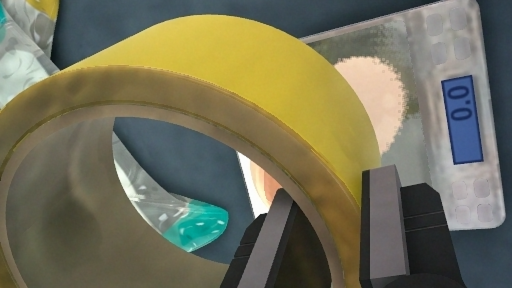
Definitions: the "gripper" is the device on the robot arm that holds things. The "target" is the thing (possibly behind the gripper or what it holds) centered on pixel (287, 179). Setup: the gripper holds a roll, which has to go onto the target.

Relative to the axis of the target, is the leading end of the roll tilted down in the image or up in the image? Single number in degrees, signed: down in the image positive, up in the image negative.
-6
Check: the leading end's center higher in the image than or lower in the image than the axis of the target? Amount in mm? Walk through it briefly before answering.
Leading end at (223, 169), target at (287, 179)
Gap along the axis ≈ 34.4 mm
Pushed straight on, it lands at (262, 138)
Its miss has a component of 36.9 px up in the image
Scale that way ≈ 2.32 px/mm
Offset = 36.9 / 2.32 = 15.9 mm
Answer: 15.9 mm higher
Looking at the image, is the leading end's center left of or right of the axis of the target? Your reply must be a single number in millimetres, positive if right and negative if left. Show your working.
Leading end at (223, 169), target at (287, 179)
Gap along the axis ≈ 34.4 mm
Pushed straight on, it lands at (262, 138)
Its miss has a component of 26.1 px left
Scale that way ≈ 2.36 px/mm
Offset = 26.1 / 2.36 = 11.1 mm
Answer: -11.1
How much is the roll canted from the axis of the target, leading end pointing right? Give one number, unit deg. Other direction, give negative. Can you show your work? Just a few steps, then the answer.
Leading end at (223, 169)
50 mm back along its center line: (162, 269)
If it were straight, that would be at (130, 244)
The difference has a component of 29.3 px right
At about 3.6 px/mm, that's 29.3 / 3.6 = 8.1 mm
Its tail end leans asin(8.1 / 50) = 9° that way, so its leading end points left
Answer: -9
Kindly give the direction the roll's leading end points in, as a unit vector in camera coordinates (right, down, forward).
[0.23, -0.43, 0.87]
